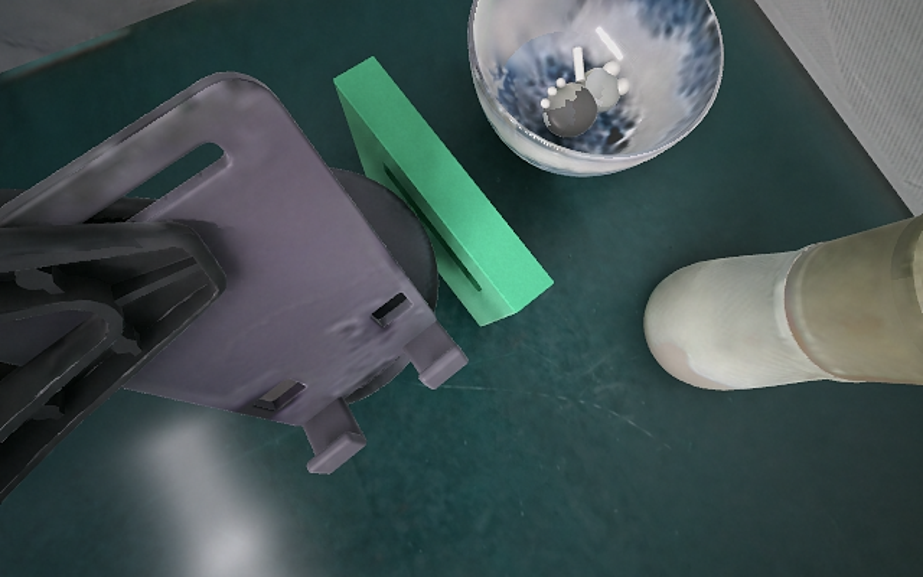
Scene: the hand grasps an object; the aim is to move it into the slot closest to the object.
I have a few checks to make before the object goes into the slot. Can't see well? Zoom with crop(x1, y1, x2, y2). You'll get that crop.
crop(130, 0, 540, 410)
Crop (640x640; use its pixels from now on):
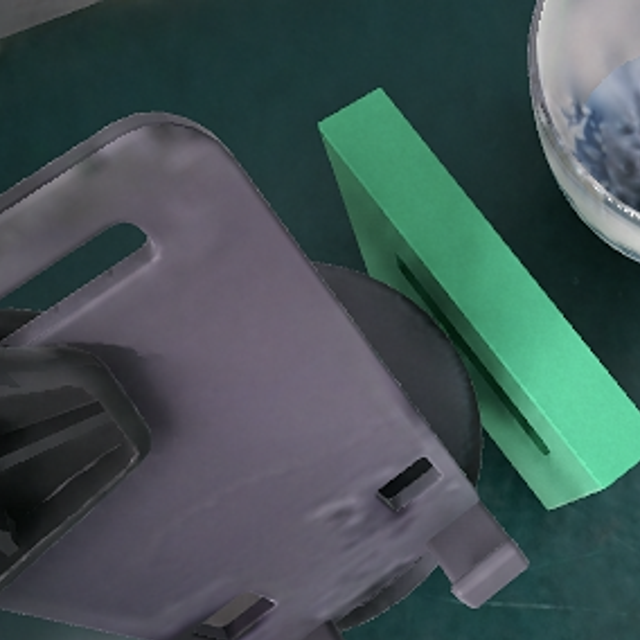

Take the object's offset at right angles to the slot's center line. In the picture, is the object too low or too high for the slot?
It's too high in the picture.

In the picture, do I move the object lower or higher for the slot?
Move it lower in the picture.

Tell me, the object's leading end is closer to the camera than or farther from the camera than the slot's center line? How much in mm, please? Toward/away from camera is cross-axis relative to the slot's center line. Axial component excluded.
Can't tell exactly from this view: probably between 11 mm closer and 0 mm. I'd look again from closer, or from another side.

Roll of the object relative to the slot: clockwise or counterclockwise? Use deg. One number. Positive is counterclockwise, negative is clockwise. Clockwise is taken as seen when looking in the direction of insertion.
-1.2

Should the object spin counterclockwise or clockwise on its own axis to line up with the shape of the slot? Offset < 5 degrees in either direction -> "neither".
neither

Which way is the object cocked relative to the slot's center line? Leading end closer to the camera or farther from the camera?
closer

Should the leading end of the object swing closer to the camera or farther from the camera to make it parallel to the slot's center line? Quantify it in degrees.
farther, 3.6 degrees

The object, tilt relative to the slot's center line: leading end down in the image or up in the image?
up

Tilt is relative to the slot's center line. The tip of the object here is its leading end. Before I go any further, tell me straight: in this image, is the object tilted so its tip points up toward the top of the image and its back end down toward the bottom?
Yes

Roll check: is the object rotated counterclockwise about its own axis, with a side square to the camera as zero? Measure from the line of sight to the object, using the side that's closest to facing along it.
yes

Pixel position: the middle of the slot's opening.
(471, 355)

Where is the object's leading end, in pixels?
(445, 334)

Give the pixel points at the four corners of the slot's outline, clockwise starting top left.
(394, 249), (551, 451), (545, 457), (398, 269)

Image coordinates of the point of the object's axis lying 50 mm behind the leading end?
(269, 463)

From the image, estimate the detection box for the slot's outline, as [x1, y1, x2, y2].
[394, 249, 551, 457]

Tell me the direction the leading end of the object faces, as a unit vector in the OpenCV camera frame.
[0.78, -0.61, 0.11]

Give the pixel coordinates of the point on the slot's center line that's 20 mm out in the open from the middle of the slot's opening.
(405, 402)

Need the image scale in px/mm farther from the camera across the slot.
0.8

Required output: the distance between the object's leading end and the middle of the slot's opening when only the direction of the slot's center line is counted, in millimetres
3 mm

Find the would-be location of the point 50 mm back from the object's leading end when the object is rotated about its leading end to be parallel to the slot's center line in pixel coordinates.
(262, 460)

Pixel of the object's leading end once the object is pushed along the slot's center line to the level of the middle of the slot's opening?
(456, 327)
